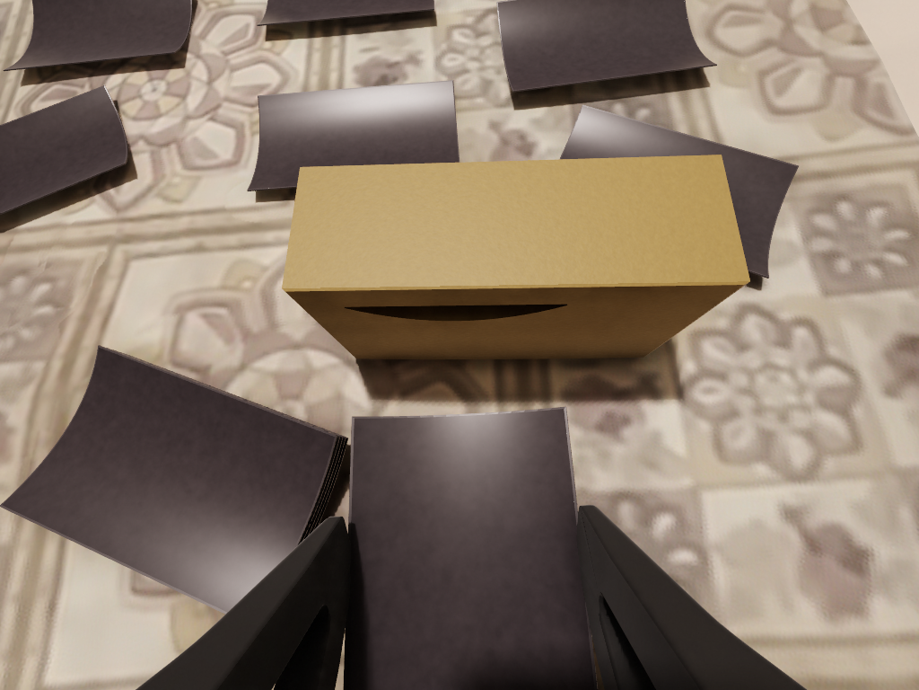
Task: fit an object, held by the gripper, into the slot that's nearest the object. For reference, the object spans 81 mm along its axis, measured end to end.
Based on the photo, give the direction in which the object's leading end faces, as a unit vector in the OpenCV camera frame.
[-0.04, -0.96, 0.27]

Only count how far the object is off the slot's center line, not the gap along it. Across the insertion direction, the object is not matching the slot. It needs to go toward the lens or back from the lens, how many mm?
Toward the lens, 1.6 mm.

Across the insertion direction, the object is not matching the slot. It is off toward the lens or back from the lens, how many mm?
Back from the lens, 1.6 mm.

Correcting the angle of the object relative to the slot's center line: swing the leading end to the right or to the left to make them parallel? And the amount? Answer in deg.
right, 3 degrees

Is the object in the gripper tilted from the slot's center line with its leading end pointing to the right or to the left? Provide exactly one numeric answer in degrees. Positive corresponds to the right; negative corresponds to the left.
-3

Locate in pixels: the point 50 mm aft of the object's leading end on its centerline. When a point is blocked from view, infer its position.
(468, 666)

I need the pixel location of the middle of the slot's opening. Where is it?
(455, 313)

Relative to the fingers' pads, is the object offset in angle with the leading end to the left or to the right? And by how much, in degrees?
0 degrees

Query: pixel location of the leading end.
(458, 413)

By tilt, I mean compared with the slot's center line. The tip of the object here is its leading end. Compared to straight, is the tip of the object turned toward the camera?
Yes

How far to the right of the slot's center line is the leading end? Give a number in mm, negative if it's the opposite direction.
1.0

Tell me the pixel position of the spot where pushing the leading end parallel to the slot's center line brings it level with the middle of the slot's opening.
(459, 316)
